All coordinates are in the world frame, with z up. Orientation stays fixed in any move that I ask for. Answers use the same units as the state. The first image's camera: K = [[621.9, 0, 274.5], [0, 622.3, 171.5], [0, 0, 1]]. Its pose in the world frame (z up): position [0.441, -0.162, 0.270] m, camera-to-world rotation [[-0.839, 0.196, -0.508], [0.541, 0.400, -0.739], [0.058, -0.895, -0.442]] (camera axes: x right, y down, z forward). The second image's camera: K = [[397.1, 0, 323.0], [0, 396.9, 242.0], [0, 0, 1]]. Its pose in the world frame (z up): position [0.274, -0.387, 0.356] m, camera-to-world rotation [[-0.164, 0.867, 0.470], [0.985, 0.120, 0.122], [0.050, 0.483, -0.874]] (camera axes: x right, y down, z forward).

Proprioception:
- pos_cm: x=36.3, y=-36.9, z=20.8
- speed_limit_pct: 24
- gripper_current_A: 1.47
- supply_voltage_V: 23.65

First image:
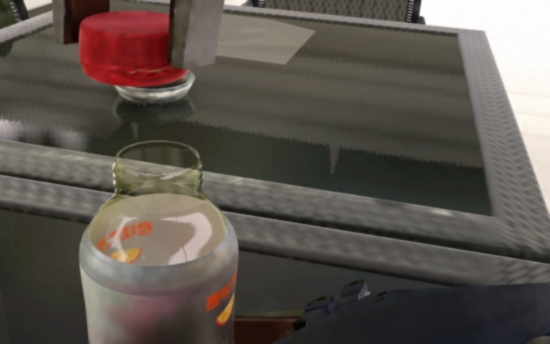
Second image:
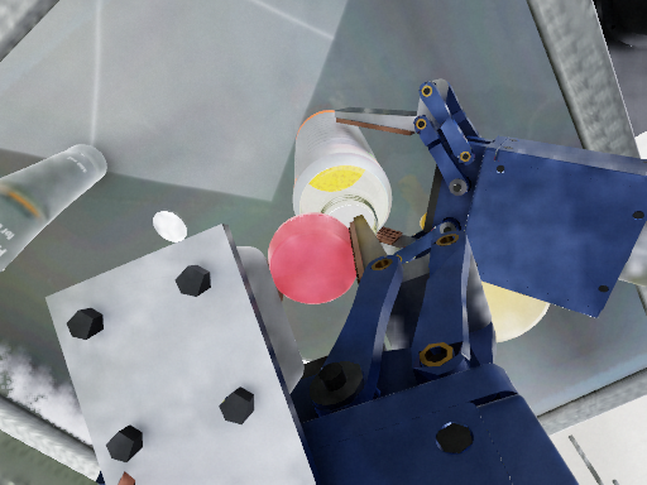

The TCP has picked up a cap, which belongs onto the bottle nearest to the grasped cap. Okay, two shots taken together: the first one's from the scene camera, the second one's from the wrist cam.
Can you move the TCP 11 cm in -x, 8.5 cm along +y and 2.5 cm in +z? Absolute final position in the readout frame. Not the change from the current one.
x=25.3, y=-28.4, z=23.3
